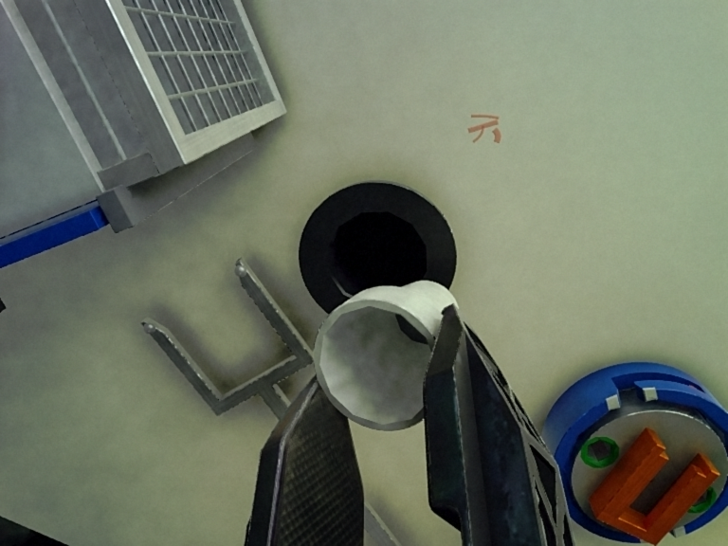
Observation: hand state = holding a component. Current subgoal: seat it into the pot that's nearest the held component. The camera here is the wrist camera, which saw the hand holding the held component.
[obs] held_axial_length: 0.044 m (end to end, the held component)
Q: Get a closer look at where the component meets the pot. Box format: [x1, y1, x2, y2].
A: [290, 170, 660, 540]
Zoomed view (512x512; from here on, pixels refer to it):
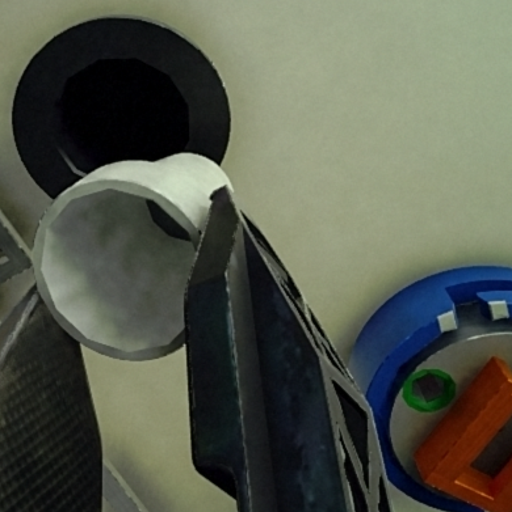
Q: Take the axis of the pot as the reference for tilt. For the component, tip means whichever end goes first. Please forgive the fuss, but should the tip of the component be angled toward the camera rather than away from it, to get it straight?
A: Yes
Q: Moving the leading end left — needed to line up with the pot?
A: Yes
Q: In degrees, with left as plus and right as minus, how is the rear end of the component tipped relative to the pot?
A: +17°
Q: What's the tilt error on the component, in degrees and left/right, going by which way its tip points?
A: 17° right
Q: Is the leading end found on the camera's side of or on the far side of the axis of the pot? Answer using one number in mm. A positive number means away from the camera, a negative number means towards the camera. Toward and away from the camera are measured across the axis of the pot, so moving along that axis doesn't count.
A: 11.5
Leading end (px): (189, 198)
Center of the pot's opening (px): (120, 125)
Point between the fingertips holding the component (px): (137, 249)
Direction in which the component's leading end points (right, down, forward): [0.36, -0.22, 0.90]
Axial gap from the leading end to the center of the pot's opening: 13.2 mm
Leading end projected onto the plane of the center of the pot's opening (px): (187, 174)
